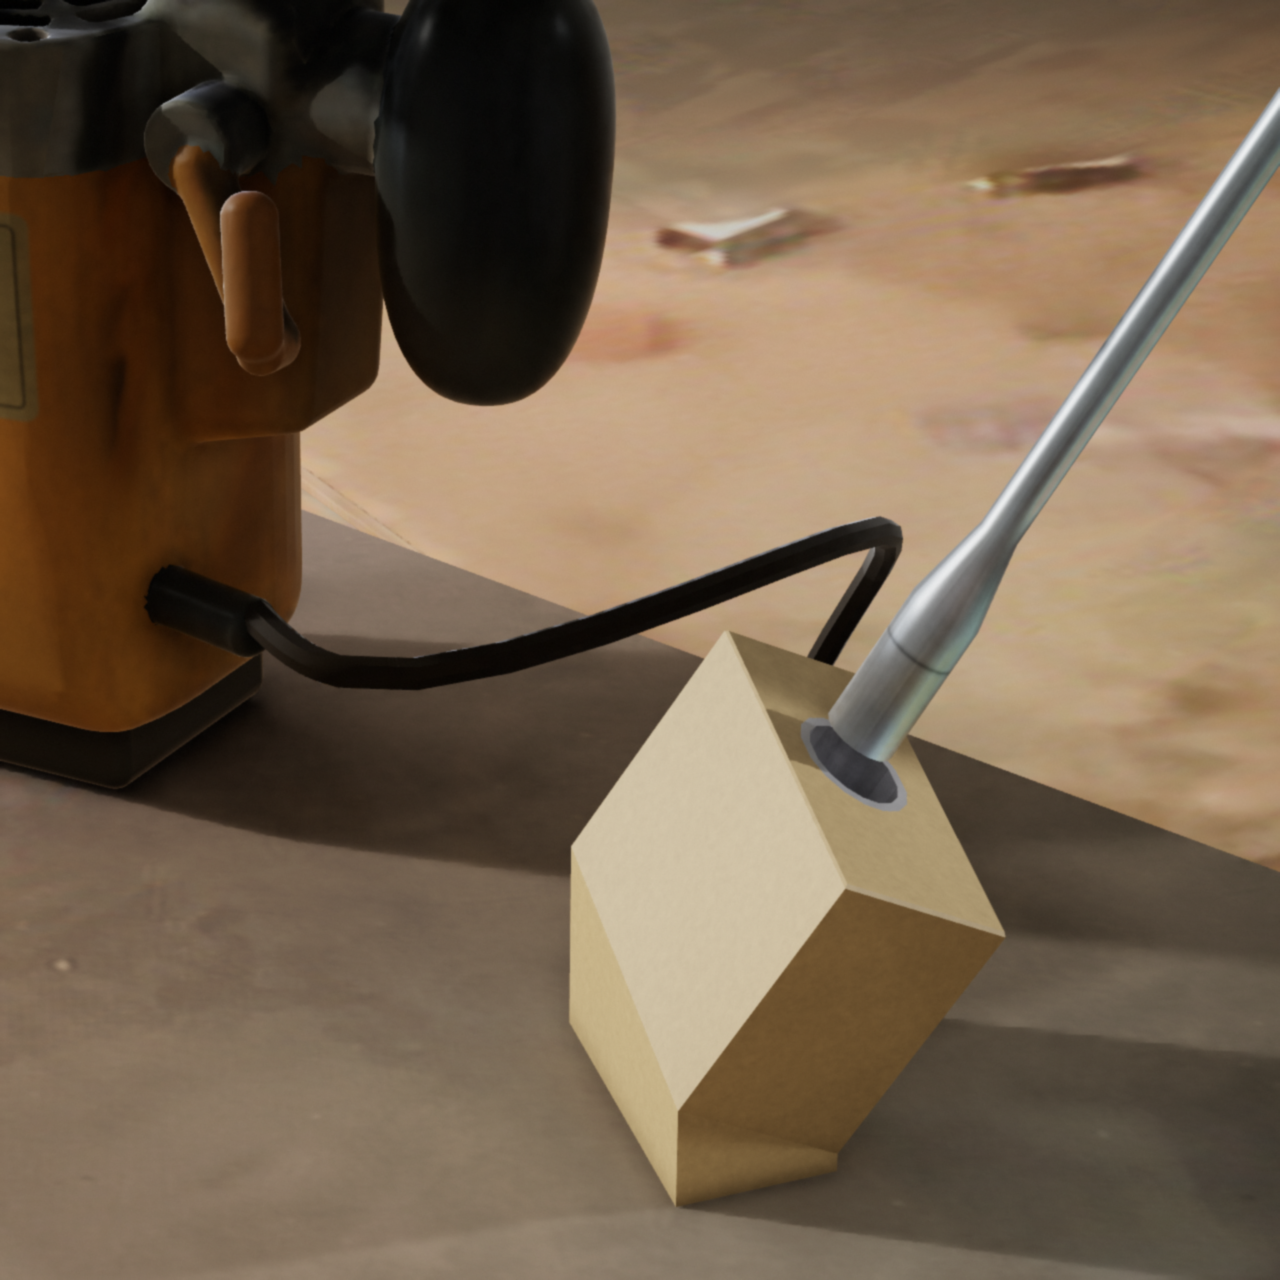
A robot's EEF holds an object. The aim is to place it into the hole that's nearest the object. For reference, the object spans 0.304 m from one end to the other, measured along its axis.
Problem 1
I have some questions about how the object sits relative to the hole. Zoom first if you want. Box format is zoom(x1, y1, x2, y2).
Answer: zoom(650, 480, 1050, 880)
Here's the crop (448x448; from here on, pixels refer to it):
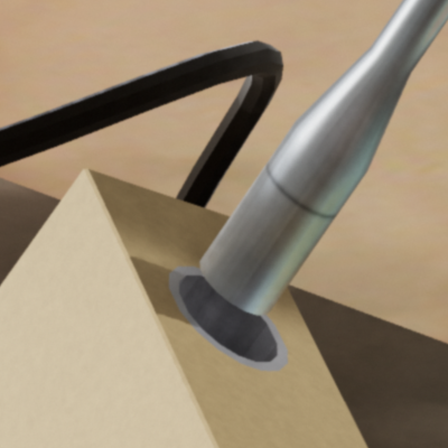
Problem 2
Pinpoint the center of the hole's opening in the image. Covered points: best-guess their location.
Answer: (228, 318)
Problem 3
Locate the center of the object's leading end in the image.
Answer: (234, 287)
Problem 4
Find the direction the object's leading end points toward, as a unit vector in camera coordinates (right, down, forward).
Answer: [-0.50, 0.79, 0.37]
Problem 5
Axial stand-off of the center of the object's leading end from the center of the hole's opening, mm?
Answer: 4.9 mm
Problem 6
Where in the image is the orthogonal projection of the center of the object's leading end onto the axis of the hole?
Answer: (244, 296)
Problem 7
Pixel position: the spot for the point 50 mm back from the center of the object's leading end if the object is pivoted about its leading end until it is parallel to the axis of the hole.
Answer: (403, 57)
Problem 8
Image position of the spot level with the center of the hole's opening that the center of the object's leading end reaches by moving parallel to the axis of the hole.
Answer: (218, 309)
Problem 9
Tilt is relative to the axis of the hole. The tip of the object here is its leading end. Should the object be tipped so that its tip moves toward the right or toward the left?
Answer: Its tip should move toward the left.
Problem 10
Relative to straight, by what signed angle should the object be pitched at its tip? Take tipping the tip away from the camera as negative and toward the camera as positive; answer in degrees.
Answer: -3.3°
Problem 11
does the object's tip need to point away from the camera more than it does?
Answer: yes
